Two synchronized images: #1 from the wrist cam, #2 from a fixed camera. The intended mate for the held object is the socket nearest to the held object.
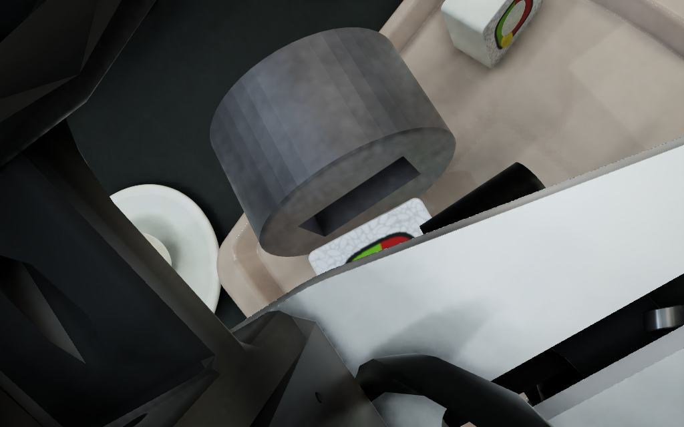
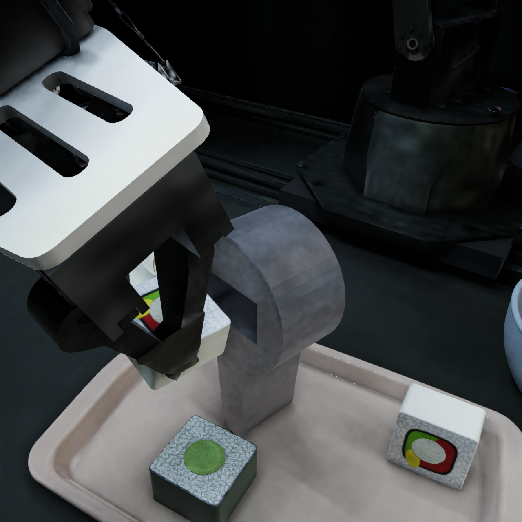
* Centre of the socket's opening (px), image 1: (361, 199)
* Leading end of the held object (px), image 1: (364, 233)
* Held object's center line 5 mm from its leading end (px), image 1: (372, 247)
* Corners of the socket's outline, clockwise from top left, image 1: (297, 226), (403, 155), (421, 174), (325, 236)
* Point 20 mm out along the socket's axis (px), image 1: (392, 253)
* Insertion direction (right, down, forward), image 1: [-0.46, -0.82, 0.34]
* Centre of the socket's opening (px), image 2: (228, 304)
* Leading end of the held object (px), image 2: (204, 307)
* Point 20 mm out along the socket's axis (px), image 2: (192, 322)
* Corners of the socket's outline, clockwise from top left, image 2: (201, 265), (257, 304), (256, 345), (203, 304)
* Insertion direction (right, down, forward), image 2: [0.75, -0.35, 0.56]
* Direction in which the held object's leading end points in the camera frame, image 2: [0.75, -0.36, 0.56]
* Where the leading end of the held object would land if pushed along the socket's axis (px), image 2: (222, 298)
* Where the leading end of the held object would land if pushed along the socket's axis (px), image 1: (349, 206)
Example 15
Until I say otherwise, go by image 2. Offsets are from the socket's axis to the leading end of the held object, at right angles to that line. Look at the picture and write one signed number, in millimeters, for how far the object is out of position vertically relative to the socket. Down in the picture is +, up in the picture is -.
-3 mm
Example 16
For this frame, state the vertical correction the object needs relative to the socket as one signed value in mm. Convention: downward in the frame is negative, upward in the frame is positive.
-3 mm
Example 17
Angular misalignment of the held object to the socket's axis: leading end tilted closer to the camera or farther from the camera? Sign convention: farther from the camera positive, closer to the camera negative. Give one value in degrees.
-1
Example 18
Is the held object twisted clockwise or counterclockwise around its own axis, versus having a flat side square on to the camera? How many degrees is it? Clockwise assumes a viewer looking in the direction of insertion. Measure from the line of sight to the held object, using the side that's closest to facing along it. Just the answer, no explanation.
Counterclockwise, 31°
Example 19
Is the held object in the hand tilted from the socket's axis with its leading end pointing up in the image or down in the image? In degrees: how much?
0°
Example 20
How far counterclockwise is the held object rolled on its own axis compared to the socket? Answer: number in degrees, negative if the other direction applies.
-16
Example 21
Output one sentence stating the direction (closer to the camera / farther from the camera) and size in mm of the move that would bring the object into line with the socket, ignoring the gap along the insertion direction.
Move it 3 mm closer to the camera.
